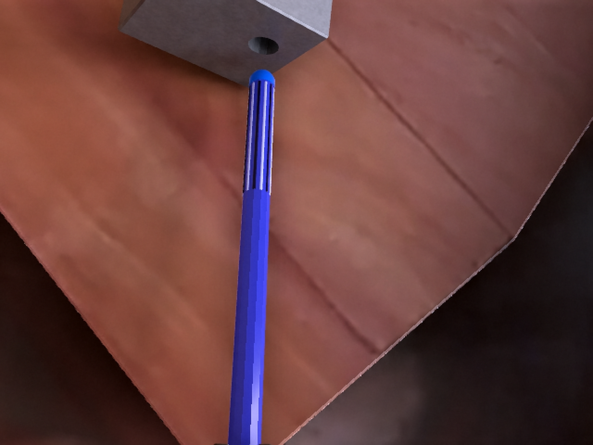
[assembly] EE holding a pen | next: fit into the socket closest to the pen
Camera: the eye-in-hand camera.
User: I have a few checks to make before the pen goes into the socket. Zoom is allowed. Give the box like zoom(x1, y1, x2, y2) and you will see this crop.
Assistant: zoom(150, 0, 360, 210)
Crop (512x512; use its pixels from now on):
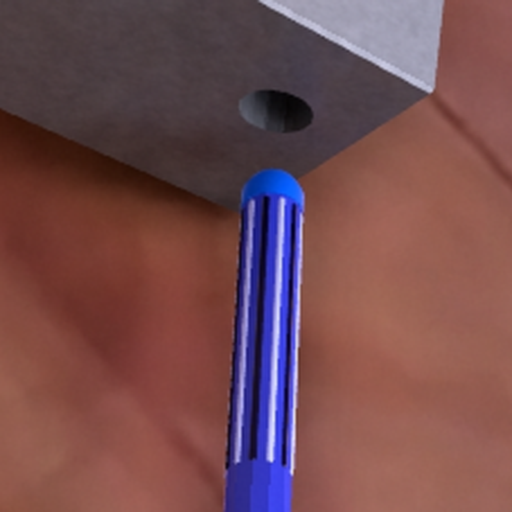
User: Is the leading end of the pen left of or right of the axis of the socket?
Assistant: right
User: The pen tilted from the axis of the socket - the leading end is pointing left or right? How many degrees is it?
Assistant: left, 4°
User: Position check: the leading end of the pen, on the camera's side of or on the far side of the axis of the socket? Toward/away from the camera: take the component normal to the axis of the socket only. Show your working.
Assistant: Leading end at (273, 184), socket at (276, 111)
Gap along the axis ≈ 6.4 mm
Pushed straight in, it lands at (280, 133)
Its miss has a component of 20.6 px away from the camera
Scale that way ≈ 4.96 px/mm
Offset = 20.6 / 4.96 = 4.2 mm
Answer: far side
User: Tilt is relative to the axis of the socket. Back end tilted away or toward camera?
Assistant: toward
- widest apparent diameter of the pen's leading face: 62 px
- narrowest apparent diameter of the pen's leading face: 41 px
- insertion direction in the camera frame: [0.11, -0.96, 0.27]
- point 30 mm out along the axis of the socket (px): (240, 367)
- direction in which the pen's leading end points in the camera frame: [0.01, -0.89, 0.46]
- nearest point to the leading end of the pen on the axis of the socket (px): (268, 163)
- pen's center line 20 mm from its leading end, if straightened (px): (250, 351)
